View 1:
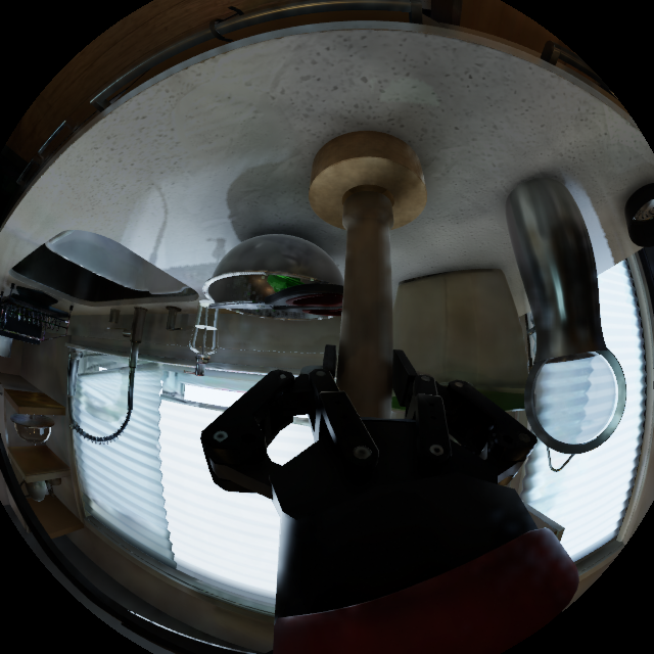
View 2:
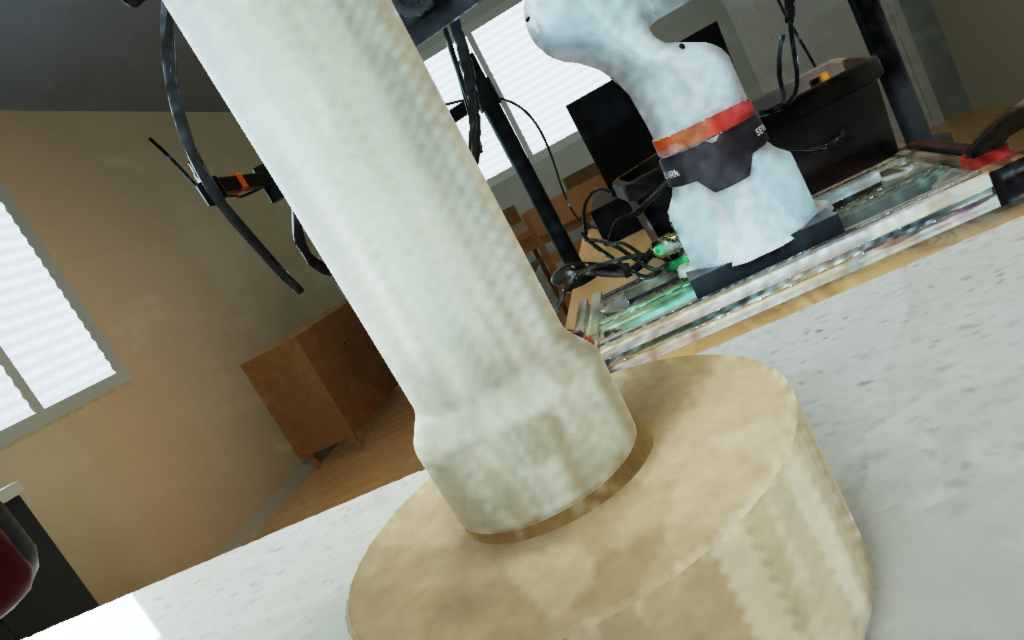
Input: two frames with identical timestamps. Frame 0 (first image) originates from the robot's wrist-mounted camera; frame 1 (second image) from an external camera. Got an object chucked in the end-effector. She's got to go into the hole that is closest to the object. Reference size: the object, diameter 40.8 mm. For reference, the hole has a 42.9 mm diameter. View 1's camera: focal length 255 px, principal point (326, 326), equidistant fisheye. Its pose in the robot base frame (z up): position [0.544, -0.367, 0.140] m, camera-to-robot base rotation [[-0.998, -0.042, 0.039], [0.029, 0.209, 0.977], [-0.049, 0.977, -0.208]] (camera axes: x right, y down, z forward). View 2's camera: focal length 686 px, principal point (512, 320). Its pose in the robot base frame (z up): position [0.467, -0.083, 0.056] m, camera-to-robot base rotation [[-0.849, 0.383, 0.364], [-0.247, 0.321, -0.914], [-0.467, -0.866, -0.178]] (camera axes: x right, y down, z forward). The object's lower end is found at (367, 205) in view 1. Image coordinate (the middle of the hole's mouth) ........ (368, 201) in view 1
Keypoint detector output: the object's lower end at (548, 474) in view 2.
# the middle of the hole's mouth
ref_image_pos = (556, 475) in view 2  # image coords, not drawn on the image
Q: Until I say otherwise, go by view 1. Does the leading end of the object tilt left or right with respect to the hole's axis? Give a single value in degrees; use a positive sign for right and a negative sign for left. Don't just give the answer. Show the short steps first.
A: Leading end at (367, 205)
50 mm back along its center line: (368, 257)
If it were straight, that would be at (369, 258)
The difference has a component of 1.0 px left
At about 1.36 px/mm, that's 1.0 / 1.36 = 0.7 mm
Its back end leans asin(0.7 / 50) = 1° that way, so its leading end points right
Final answer: 1
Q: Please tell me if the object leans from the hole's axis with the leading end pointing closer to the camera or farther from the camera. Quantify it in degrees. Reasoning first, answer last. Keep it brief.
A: Leading end at (367, 205)
50 mm back along its center line: (368, 257)
If it were straight, that would be at (369, 258)
The difference has a component of 0.5 px closer to the camera
At about 0.63 px/mm, that's 0.5 / 0.63 = 0.8 mm
Its back end leans asin(0.8 / 50) = 1° that way, so its leading end points farther from the camera
Final answer: Farther, 1 degree
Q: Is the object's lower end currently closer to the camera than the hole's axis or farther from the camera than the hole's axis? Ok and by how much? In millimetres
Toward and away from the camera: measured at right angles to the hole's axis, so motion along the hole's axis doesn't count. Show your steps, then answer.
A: View 1: leading end at (367, 205), hole at (368, 201)
View 2: leading end at (548, 474), hole at (556, 475)
Let g be the gap along the axis, d the offset away from view 1's camera, and s the offset to the right in view 1
s ≈ -0.4 mm
In view 1 it looks 3.4 mm out along the axis: 0.76 g + 0.65 d = 3.4
In view 2 it looks 0.8 mm out along the axis: 0.92 g - 0.38 d - 0.12 s = 0.8
Solving: g = 2.0 mm, d = 2.9 mm
Final answer: Farther, 2.9 mm
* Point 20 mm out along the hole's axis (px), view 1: (368, 220)
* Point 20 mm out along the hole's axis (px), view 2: (510, 392)
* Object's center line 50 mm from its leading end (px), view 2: (424, 254)
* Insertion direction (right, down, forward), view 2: [0.47, 0.87, 0.18]
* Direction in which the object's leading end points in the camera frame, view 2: [0.48, 0.86, 0.16]
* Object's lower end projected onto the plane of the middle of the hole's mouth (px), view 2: (553, 482)
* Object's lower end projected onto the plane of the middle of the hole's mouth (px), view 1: (367, 203)
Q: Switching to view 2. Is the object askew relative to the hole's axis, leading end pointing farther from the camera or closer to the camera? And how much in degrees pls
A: Closer, 1 degree
